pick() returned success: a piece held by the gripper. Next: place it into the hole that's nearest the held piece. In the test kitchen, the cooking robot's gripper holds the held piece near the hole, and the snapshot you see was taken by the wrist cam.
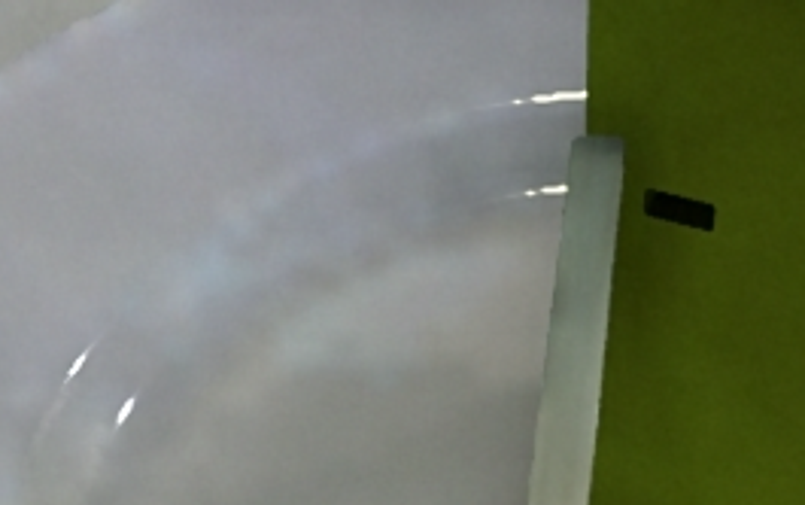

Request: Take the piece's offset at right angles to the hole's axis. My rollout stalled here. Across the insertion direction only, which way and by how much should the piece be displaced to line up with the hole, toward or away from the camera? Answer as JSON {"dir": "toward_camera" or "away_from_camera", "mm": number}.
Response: {"dir": "away_from_camera", "mm": 2}
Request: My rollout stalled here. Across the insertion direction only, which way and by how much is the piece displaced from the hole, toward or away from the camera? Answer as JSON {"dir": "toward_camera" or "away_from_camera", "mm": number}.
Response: {"dir": "toward_camera", "mm": 2}
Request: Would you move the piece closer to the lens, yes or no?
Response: No
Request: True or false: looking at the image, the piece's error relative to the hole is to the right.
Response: False
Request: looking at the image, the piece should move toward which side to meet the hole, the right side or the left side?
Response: the right side
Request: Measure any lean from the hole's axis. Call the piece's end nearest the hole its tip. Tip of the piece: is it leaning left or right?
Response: Left.
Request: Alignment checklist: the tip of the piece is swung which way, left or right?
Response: left
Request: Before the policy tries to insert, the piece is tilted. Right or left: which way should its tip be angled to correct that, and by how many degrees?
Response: Right, 16.7 degrees
